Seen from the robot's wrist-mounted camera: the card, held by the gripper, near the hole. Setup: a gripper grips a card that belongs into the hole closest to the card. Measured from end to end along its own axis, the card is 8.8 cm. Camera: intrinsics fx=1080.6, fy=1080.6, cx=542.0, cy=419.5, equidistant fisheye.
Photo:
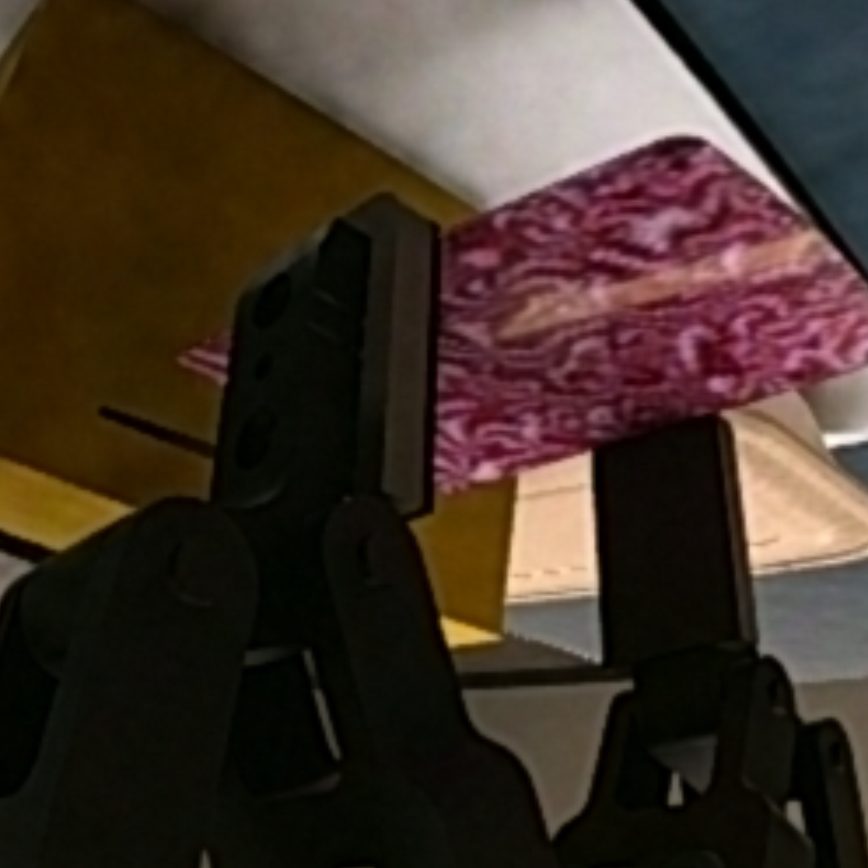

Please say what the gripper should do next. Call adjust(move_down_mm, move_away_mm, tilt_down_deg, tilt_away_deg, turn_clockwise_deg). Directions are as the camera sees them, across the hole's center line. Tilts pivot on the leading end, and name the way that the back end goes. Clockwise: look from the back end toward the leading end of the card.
adjust(0.1, 2.9, -1, -5, 0)
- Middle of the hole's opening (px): (241, 462)
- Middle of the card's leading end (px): (317, 430)
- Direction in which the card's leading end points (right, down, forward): [-0.77, 0.24, 0.59]
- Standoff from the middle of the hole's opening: 28.8 mm
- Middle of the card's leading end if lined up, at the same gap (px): (330, 425)
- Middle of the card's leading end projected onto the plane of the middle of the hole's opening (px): (228, 467)
